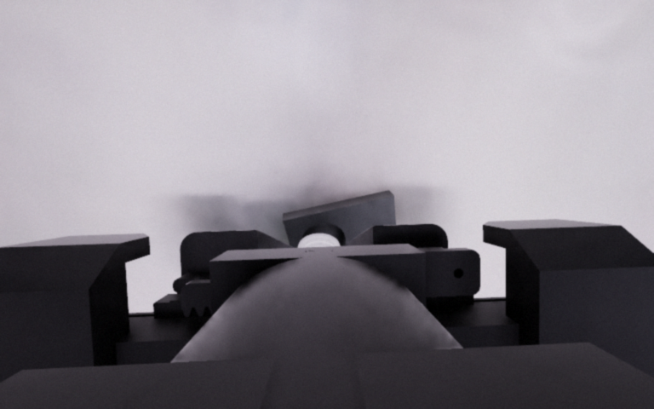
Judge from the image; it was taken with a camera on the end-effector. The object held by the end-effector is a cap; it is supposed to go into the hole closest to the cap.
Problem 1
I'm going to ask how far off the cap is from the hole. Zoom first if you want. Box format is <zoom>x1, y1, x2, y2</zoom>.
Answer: <zoom>290, 200, 400, 310</zoom>
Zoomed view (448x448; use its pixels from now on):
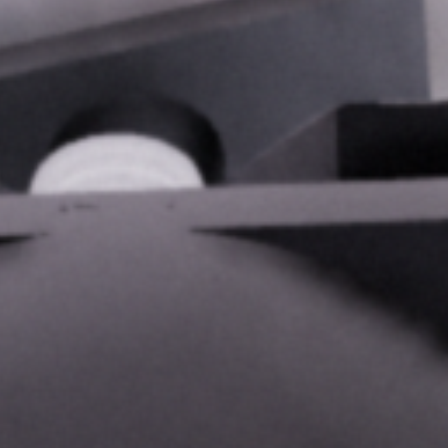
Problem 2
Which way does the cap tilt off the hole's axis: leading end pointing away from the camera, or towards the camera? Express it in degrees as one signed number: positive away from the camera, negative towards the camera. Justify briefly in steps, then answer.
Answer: If it were straight, the cap would be seen about 35° from end-on
It's seen about 50° from end-on
Its rear end leans 50 - 35 = 15° away from the camera, so its leading end points towards the camera
Answer: -15
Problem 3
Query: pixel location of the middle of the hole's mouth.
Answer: [134, 173]
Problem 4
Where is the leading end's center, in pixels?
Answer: [117, 191]
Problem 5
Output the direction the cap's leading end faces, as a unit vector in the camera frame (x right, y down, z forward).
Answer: [-0.04, -0.63, 0.77]
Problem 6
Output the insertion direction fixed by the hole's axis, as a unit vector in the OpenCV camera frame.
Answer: [-0.12, -0.41, 0.90]
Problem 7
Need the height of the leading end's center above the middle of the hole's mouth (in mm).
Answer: 4.7 mm
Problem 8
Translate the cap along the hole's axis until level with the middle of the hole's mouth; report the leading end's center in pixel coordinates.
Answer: [114, 176]
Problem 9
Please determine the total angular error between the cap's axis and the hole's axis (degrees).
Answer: 15°
